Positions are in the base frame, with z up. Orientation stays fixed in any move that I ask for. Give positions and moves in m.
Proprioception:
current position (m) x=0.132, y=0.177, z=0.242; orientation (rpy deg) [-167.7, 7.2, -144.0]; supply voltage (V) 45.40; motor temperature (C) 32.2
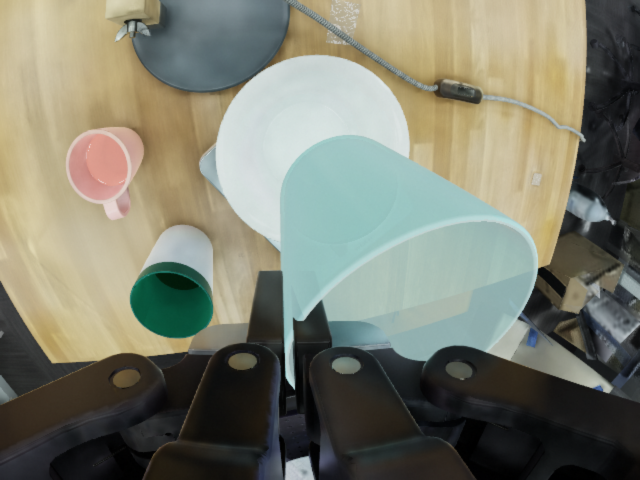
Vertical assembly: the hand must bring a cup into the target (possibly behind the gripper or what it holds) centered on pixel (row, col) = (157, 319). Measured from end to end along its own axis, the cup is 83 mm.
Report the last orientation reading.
[-167.7, 7.2, -144.0]
